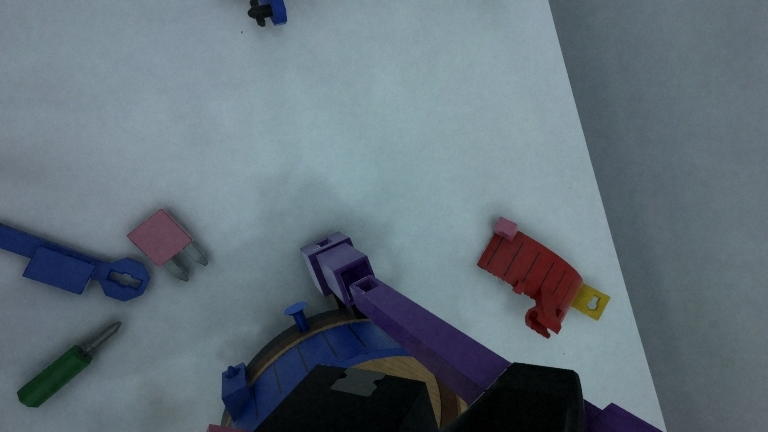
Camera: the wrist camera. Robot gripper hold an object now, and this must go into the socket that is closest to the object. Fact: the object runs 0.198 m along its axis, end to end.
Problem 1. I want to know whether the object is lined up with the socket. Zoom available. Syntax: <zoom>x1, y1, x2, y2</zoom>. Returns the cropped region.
<zoom>310, 230, 410, 330</zoom>
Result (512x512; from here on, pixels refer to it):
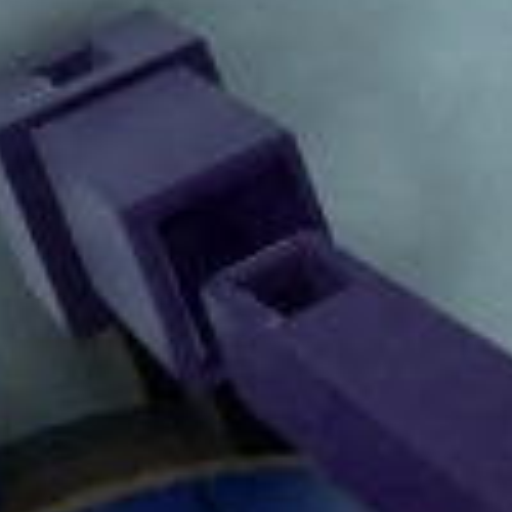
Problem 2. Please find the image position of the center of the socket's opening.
[242, 262]
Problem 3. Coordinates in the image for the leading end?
[257, 299]
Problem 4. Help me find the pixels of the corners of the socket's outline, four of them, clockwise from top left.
[143, 218], [283, 155], [337, 304], [202, 370]
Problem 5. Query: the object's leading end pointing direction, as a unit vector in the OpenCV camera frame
[-0.44, -0.13, 0.89]
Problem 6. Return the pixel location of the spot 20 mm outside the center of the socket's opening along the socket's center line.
[292, 303]
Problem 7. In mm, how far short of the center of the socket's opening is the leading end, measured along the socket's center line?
10.9 mm
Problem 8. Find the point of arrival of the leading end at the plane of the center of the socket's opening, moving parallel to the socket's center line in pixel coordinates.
[231, 277]
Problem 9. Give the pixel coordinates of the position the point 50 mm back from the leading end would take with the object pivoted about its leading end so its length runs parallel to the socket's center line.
[406, 427]
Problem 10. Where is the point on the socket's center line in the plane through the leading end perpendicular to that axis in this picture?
[268, 283]
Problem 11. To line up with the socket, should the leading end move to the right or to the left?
right
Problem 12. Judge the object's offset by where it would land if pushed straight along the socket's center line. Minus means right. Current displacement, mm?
1.5 mm
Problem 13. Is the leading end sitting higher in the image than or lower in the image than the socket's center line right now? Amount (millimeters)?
lower, 1.8 mm
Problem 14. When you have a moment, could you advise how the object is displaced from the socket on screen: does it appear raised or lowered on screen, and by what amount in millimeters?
Lowered, 1.8 mm
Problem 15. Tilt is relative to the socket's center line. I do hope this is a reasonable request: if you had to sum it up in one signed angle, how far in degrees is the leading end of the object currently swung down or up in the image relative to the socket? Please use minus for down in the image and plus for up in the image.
+2°
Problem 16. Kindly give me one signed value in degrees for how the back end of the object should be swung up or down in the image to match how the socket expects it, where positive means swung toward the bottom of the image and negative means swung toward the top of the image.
-2°
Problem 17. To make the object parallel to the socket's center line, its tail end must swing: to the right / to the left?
left
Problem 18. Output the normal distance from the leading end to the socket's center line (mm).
2.4 mm
